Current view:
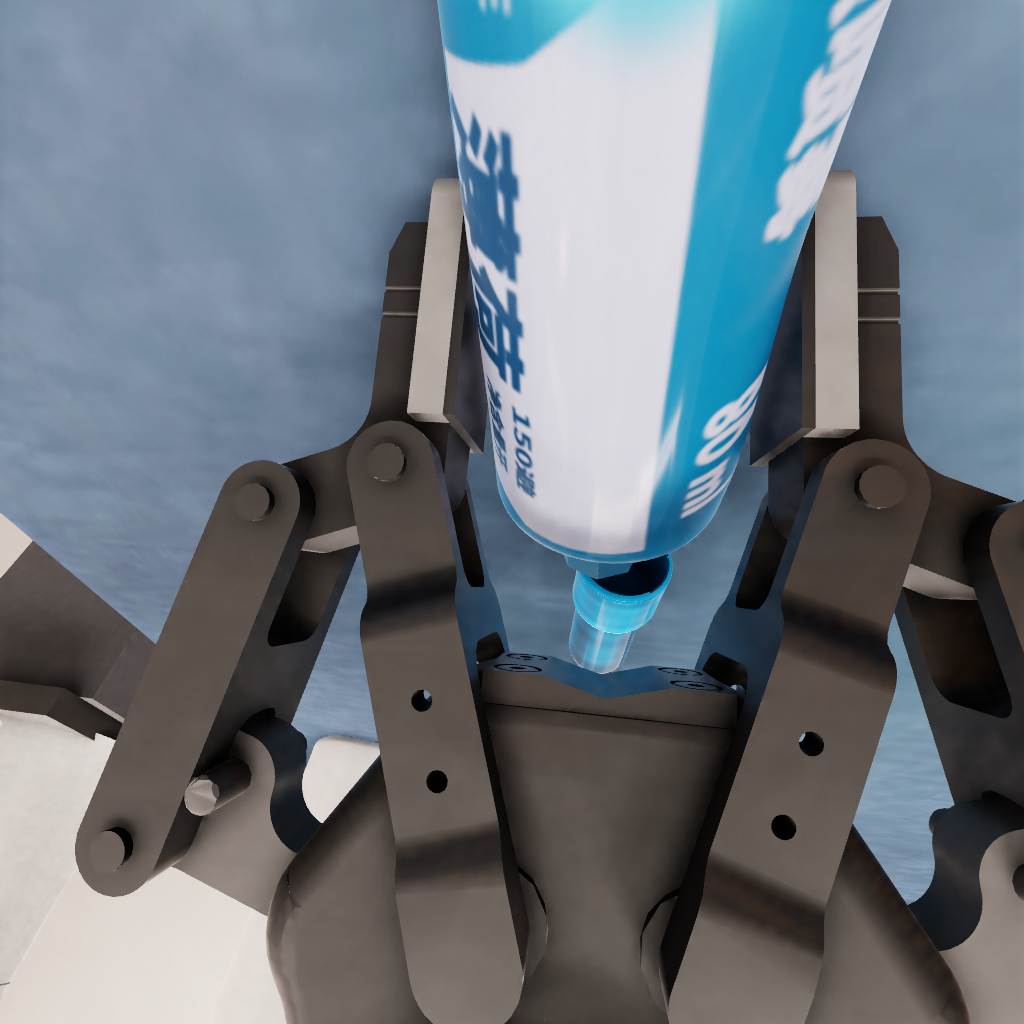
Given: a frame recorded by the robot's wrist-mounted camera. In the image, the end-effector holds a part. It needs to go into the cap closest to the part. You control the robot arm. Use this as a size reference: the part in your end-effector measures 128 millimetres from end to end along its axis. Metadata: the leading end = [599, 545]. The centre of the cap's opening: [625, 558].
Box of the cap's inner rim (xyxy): [583, 526, 667, 594]
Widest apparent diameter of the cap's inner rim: 86 px
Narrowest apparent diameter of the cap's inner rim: 67 px
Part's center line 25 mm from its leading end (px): [606, 471]
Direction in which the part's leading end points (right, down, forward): [0.06, 0.64, 0.76]
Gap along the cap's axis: 4.8 mm
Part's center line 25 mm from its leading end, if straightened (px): [616, 471]
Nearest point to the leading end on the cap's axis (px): [628, 547]
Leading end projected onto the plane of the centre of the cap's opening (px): [596, 557]

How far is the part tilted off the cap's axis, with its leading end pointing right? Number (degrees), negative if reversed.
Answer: 5

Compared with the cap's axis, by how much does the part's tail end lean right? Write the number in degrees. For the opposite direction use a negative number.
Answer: -5
